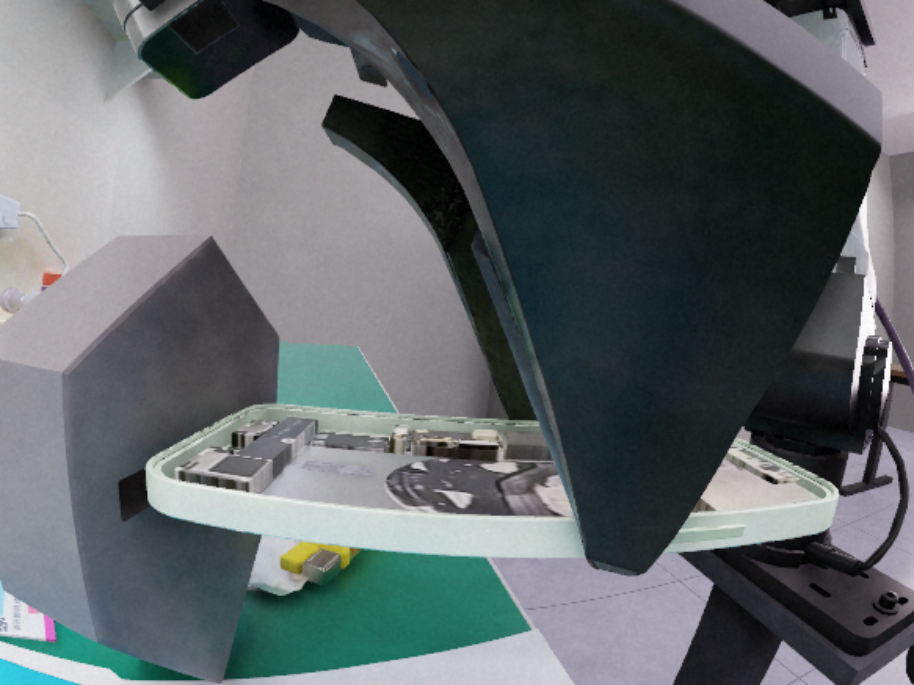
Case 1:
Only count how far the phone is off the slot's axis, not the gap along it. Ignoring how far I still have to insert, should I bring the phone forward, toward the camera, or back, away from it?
I should bring it back.

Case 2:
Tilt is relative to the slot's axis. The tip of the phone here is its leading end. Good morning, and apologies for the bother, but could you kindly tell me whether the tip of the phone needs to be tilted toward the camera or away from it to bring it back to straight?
Away

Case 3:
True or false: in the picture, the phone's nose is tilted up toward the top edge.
False

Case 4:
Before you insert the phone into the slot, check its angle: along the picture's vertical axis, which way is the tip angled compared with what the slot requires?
Down

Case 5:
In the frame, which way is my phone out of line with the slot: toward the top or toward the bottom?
top

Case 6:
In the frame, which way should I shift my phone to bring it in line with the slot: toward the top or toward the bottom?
bottom
